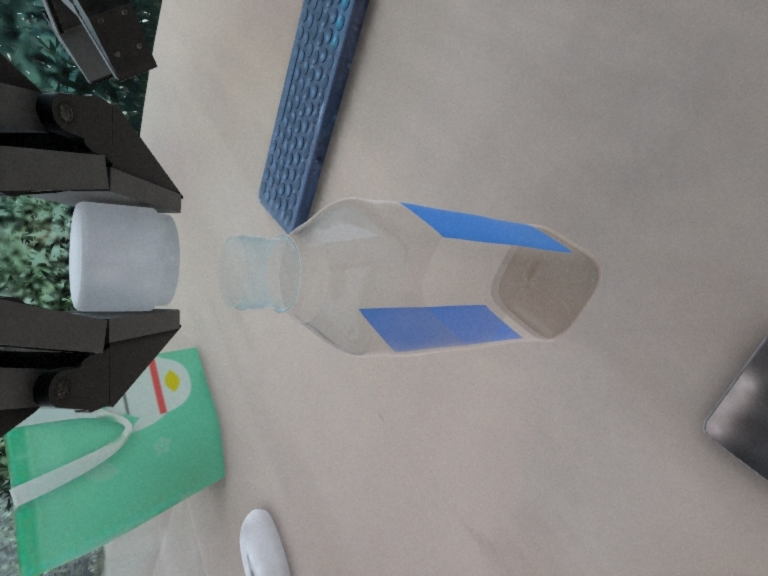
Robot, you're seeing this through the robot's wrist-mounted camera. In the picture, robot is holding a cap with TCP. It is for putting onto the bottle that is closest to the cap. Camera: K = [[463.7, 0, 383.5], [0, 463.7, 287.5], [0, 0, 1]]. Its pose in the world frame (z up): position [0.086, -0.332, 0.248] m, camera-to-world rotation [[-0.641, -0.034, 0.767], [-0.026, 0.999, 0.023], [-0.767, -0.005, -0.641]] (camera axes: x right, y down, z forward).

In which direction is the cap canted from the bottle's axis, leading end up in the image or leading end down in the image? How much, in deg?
0°
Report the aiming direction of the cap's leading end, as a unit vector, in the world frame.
[-0.01, 0.01, -1.00]
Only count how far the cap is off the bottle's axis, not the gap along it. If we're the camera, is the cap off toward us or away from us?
away from us
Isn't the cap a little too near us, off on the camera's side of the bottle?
No
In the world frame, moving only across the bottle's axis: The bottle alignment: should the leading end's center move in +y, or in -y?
+y
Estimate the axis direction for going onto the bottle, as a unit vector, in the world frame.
[0.00, 0.00, -1.00]
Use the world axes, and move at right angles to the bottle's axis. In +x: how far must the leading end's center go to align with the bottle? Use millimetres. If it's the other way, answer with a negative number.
-1.9
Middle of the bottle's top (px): (237, 272)
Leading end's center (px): (166, 260)
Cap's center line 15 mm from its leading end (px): (113, 257)
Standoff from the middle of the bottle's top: 22.8 mm
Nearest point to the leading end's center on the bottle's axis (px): (168, 270)
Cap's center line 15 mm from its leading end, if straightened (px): (113, 258)
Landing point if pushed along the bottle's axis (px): (235, 263)
